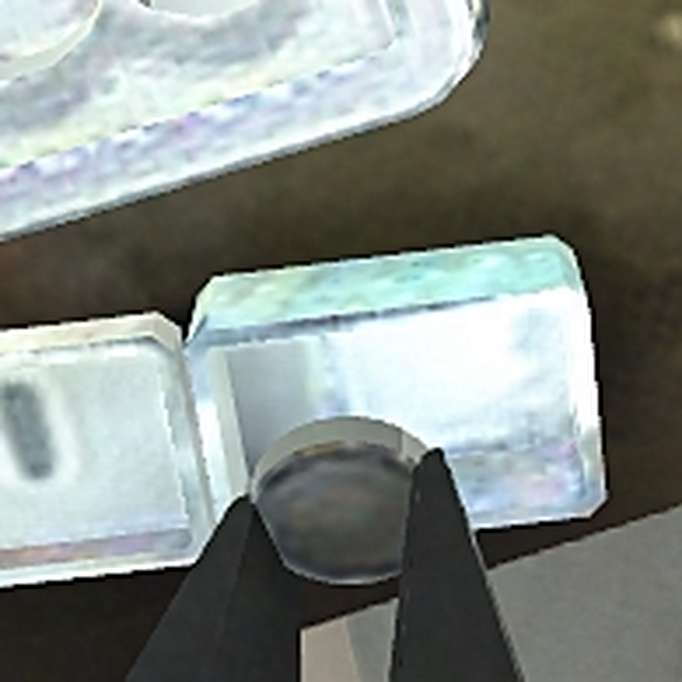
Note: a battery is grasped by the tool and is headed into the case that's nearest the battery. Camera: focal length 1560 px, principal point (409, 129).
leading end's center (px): (349, 480)
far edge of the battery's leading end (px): (350, 549)
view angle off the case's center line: 31°
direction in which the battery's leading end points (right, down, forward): [-0.01, -0.52, 0.85]
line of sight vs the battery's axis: 44°
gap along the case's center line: 13.1 mm
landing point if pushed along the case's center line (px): (353, 373)

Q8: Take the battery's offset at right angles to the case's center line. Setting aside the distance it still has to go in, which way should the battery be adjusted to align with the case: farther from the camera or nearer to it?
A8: Farther

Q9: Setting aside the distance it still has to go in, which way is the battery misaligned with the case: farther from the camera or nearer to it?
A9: Nearer

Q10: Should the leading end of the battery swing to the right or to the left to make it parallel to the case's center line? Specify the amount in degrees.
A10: 0°

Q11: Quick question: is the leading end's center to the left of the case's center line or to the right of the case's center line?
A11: left

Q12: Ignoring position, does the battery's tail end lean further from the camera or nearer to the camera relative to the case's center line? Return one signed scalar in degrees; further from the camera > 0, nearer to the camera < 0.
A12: 12
